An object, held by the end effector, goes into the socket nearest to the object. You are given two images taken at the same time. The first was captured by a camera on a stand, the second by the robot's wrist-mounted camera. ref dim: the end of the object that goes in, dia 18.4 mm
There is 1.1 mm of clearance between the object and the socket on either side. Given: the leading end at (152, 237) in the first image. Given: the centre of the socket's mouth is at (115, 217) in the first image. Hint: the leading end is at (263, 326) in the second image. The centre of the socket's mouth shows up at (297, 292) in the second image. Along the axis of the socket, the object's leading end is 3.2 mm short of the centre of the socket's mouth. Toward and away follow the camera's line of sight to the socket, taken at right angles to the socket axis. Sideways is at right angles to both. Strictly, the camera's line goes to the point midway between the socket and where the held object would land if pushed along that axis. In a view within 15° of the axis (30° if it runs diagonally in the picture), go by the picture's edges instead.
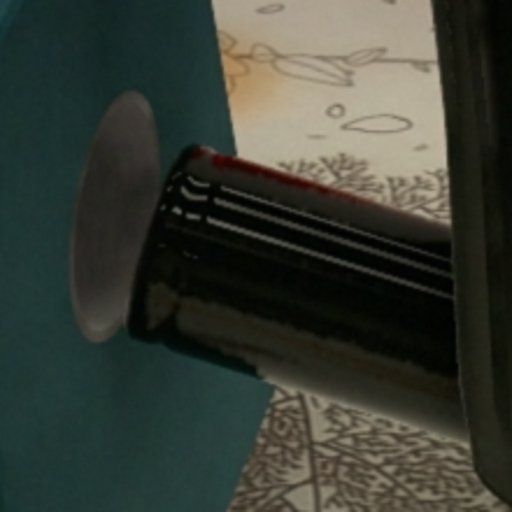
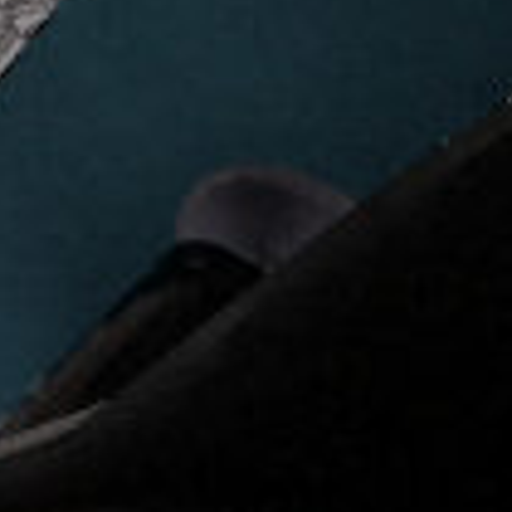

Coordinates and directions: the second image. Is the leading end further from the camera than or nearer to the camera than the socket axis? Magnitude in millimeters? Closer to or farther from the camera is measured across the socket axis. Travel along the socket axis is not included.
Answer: further, 1.9 mm
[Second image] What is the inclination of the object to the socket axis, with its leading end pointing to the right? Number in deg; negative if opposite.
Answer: 1
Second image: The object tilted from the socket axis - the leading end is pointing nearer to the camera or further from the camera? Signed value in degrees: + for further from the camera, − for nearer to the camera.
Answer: -15
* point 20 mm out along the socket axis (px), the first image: (329, 250)
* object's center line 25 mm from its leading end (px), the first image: (418, 322)
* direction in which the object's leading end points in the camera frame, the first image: [-0.95, -0.30, 0.02]
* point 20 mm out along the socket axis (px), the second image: (152, 460)
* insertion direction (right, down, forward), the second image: [0.61, -0.39, 0.69]
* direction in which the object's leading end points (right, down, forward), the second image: [0.68, -0.55, 0.48]
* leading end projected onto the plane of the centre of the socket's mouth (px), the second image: (283, 302)
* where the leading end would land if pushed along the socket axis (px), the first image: (118, 232)
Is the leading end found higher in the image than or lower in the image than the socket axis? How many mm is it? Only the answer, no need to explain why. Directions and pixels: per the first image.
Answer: lower, 1.3 mm
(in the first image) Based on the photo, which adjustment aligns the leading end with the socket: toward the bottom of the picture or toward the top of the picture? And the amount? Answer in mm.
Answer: up, 1.3 mm
